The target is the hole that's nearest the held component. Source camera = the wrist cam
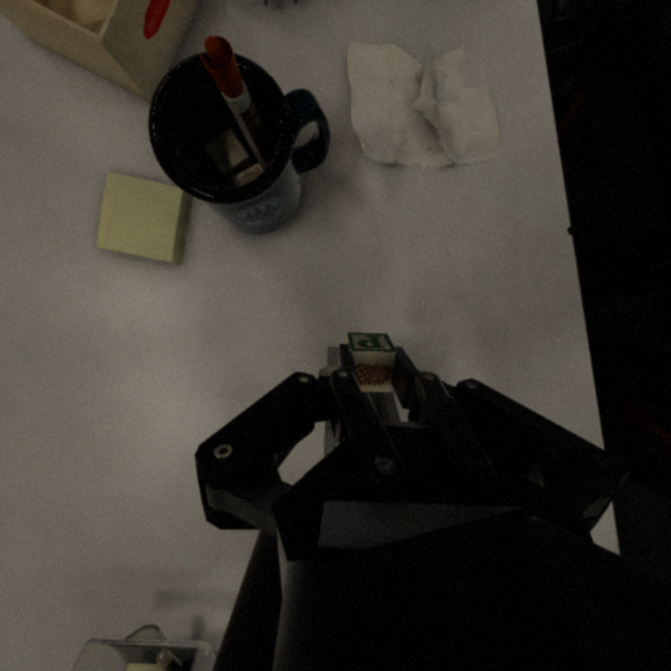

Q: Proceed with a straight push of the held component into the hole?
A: No. Swing the held component's rear end 8° nearer to the camera, pivoting on its leading end. Then slide it straight in.

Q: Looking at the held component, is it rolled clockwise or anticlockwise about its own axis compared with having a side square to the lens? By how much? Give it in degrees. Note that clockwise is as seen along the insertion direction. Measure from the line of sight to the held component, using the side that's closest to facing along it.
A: Anticlockwise, 11°
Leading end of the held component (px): [366, 380]
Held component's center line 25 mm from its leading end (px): [369, 347]
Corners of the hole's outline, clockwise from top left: [340, 386], [382, 388], [390, 422], [341, 420]
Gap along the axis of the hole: 20.9 mm
